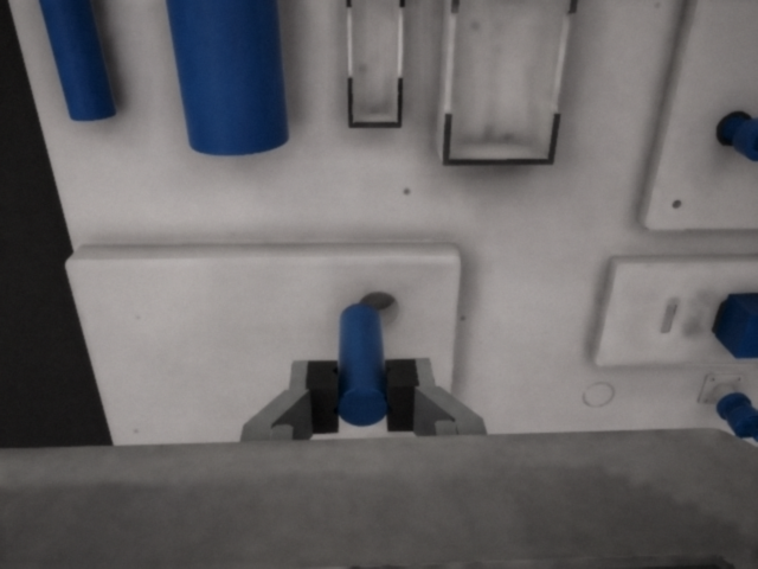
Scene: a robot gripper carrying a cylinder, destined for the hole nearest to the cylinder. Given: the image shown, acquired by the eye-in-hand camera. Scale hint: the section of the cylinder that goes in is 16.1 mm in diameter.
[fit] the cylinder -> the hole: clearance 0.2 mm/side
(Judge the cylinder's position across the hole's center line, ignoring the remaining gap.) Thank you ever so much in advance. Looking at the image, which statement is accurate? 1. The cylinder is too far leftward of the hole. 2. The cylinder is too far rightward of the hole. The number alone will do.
1
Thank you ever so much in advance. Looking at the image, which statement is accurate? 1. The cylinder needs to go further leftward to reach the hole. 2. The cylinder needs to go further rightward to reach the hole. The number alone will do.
2
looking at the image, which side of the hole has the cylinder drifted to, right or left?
left
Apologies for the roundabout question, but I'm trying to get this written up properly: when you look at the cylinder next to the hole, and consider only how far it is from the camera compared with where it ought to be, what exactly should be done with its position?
Move it farther from the camera
